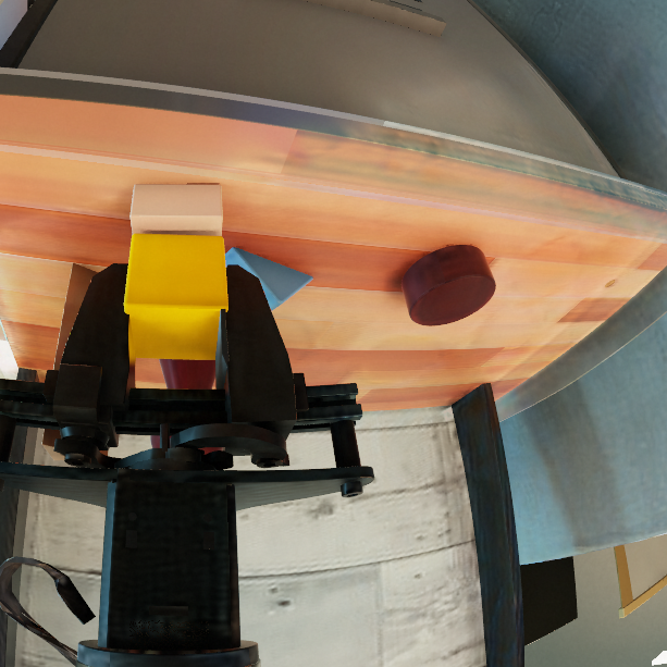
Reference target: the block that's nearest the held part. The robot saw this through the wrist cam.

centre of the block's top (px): (177,245)
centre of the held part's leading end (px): (176,263)
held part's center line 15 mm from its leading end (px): (176,300)
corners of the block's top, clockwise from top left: (128,215), (223,216), (219,271), (137,270)
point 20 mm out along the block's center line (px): (175,298)
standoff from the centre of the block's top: 3.6 mm
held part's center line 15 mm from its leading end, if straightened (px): (175,302)
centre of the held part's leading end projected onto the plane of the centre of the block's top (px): (177,254)
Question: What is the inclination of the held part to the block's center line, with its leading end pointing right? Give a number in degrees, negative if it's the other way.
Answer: 0
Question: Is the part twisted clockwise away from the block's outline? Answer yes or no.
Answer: Yes
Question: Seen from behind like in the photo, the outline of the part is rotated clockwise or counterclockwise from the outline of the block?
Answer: clockwise
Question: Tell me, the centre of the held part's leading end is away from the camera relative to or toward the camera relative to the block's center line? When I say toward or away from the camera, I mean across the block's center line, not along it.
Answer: away
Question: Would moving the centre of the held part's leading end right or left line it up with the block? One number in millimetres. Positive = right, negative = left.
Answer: -0.2
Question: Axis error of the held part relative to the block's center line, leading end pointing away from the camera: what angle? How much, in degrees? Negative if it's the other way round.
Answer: +6
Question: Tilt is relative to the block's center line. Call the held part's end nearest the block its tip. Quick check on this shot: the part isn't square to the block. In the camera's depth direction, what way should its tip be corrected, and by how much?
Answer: Toward the camera, 6°
